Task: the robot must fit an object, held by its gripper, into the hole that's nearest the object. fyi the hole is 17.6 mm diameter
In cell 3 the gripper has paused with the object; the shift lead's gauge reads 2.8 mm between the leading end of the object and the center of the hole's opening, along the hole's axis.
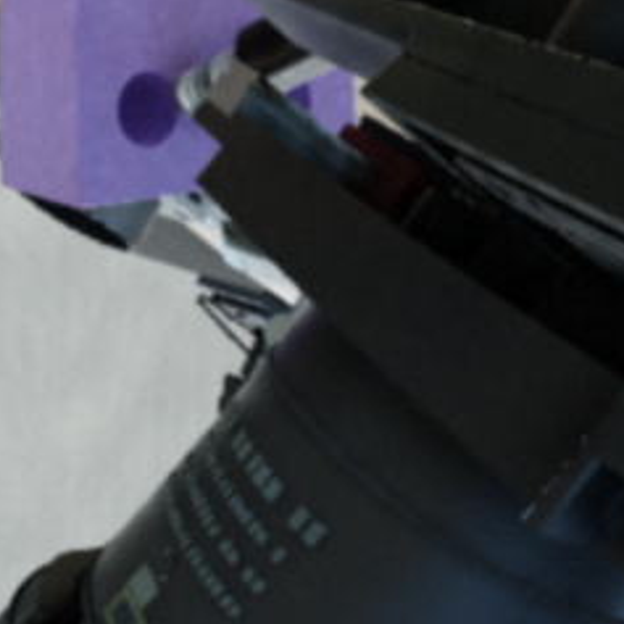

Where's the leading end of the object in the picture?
(189, 96)

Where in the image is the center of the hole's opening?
(148, 109)

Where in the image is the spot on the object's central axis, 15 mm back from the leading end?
(234, 74)

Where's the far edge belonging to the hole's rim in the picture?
(178, 111)

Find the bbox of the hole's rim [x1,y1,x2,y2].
[117, 71, 178, 147]

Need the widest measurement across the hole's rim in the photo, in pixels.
77

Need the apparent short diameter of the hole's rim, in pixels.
61

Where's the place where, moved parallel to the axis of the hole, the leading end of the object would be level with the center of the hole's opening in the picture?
(182, 96)

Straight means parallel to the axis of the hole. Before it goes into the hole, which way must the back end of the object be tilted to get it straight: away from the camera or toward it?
The back end must be tilted 4° toward the camera.

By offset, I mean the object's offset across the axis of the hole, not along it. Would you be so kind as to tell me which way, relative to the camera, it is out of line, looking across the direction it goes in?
Away from the camera

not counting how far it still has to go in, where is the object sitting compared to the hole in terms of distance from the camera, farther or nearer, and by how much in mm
farther, 10 mm

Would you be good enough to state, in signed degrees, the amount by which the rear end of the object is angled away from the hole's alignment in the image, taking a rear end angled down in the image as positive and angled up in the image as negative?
-22°

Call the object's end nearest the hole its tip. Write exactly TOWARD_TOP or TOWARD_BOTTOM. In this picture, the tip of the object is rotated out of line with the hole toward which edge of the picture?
TOWARD_BOTTOM

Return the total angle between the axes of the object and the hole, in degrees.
23
